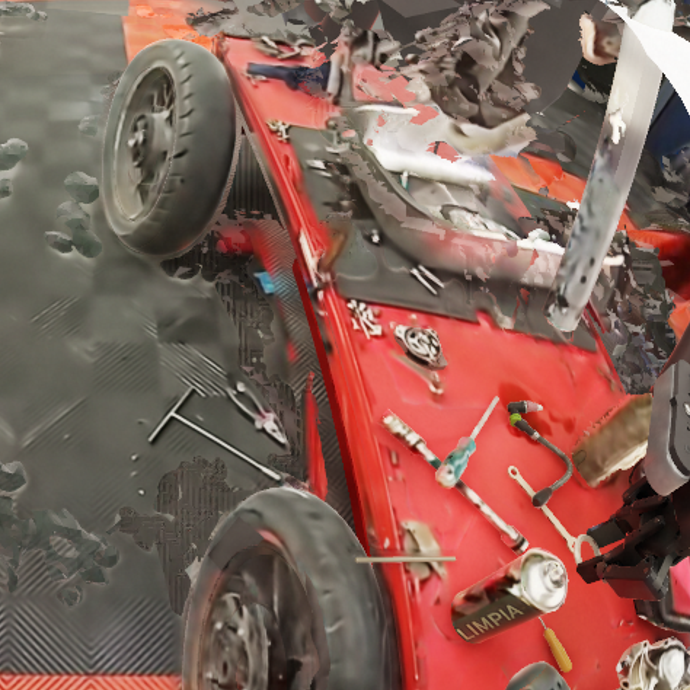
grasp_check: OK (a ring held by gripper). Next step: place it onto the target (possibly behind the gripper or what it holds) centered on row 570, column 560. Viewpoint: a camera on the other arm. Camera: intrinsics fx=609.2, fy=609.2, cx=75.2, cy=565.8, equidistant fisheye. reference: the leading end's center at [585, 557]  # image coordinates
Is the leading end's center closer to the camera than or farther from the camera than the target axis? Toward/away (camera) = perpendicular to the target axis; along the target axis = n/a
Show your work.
Leading end at [585, 557], target at [560, 570]
Gap along the axis ≈ 31.9 mm
Pushed straight on, it lands at [565, 568]
Its miss has a component of 5.8 px farther from the camera
Scale that way ≈ 0.67 px/mm
Offset = 5.8 / 0.67 = 8.7 mm
=> Farther
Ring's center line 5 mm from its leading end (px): [589, 555]
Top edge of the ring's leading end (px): [578, 536]
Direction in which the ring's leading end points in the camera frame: [-0.08, 0.24, 0.97]
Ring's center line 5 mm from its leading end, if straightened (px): [589, 555]
